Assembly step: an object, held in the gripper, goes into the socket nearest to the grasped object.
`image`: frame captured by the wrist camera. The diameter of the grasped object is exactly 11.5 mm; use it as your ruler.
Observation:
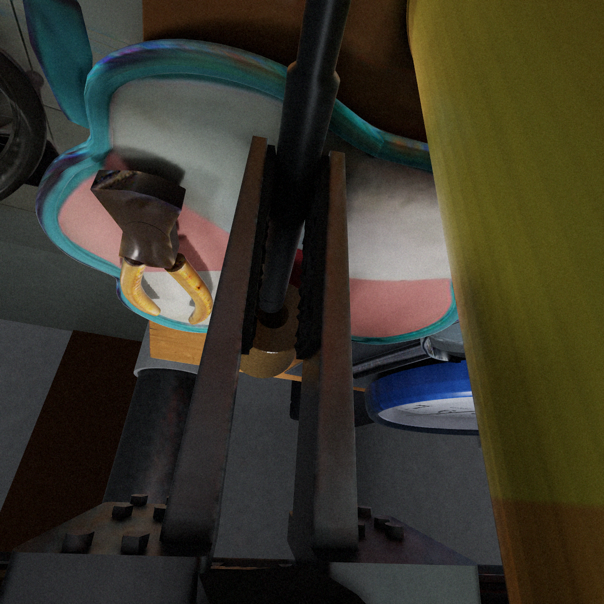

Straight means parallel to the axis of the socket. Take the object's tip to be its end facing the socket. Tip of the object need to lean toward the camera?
No
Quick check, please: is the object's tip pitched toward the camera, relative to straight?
Yes
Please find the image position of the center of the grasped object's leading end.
[270, 302]
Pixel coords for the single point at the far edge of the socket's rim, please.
[276, 300]
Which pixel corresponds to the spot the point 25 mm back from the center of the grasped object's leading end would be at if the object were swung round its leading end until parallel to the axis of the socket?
[278, 273]
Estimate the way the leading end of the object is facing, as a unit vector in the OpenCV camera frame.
[-0.17, 0.49, 0.85]
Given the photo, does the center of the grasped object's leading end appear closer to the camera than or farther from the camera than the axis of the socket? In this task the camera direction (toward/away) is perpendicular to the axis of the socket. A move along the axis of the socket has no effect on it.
Farther
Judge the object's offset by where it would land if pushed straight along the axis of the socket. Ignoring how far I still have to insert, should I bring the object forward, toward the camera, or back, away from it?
I should bring it forward.
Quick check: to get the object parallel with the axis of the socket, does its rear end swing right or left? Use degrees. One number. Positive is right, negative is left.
2
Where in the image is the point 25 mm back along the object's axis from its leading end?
[276, 270]
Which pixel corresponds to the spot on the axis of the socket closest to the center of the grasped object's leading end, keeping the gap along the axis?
[275, 306]
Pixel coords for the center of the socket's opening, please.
[272, 313]
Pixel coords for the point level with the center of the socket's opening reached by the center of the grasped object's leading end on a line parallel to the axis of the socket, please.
[268, 309]
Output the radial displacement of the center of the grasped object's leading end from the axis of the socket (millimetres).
2.9
